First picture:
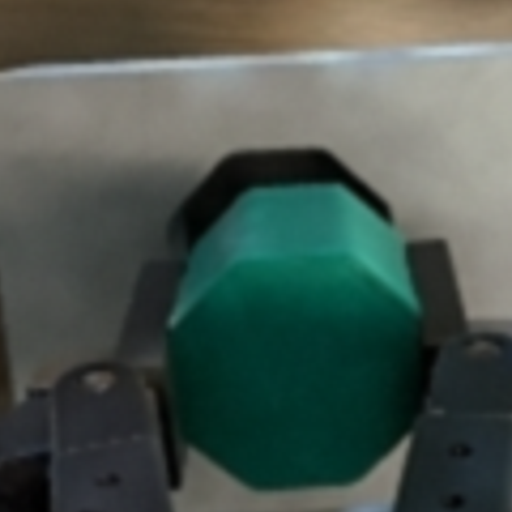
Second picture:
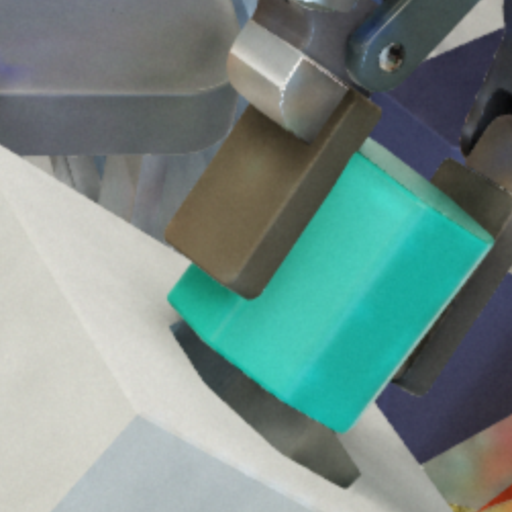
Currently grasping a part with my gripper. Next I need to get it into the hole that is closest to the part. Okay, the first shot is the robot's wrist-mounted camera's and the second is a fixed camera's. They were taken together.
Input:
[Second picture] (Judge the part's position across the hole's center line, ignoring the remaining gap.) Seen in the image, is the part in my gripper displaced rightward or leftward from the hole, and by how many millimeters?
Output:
Leftward, 5.0 mm

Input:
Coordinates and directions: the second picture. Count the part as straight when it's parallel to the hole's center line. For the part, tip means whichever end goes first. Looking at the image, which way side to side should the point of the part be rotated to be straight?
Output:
Left

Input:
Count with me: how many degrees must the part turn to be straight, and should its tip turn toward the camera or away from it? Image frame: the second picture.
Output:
4 degrees, away from the camera.

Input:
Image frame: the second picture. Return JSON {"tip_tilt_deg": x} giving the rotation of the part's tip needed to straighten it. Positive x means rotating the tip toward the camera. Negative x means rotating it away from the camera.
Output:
{"tip_tilt_deg": -4}
